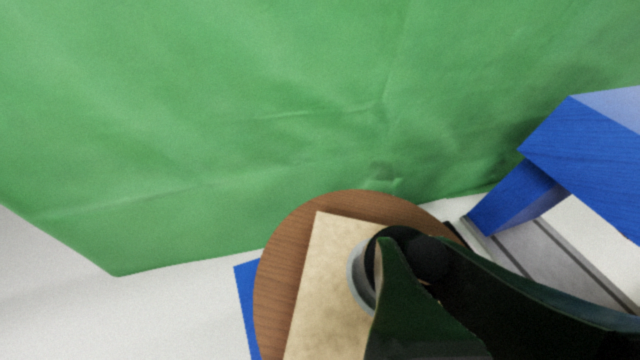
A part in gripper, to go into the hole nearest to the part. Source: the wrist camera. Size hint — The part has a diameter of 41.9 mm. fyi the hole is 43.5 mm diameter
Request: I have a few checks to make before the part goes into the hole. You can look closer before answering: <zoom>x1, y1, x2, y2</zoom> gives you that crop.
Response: <zoom>290, 190, 460, 360</zoom>
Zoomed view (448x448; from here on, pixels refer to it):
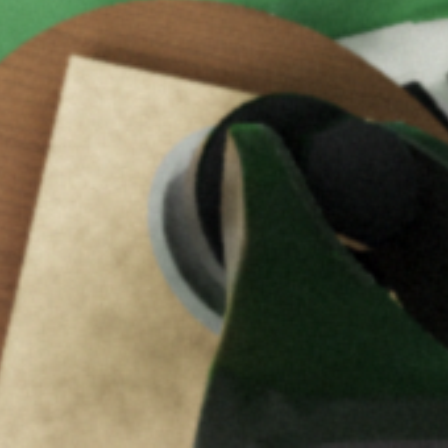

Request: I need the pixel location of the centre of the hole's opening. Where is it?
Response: [258, 226]

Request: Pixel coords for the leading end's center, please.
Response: [279, 206]

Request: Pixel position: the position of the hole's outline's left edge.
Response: [162, 222]

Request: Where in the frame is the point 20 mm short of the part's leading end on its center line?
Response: [311, 195]

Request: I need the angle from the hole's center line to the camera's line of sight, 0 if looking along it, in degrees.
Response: 29 degrees

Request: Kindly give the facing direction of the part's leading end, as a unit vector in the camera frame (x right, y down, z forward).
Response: [-0.02, 0.44, 0.90]

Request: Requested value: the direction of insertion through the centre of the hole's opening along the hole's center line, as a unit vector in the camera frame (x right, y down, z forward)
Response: [-0.11, 0.65, 0.75]

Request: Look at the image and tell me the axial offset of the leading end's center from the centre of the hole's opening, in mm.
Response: 6.6 mm

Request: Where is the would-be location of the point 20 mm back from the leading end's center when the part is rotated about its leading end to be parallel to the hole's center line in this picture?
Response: [315, 167]

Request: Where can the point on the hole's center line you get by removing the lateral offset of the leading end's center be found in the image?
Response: [268, 215]

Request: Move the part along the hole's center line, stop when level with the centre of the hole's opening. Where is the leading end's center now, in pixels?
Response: [268, 217]

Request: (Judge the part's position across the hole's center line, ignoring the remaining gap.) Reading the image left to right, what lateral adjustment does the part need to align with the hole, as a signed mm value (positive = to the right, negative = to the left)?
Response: -2.7 mm

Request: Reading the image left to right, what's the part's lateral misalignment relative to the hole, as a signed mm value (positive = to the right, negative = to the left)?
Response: +2.7 mm

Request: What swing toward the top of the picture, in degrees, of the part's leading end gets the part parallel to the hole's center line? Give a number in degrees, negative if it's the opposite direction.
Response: -15

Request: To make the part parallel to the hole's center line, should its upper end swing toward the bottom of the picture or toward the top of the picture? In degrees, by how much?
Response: up, 15 degrees

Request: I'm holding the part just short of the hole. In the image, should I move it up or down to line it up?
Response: down

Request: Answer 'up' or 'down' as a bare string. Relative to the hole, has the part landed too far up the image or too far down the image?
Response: up
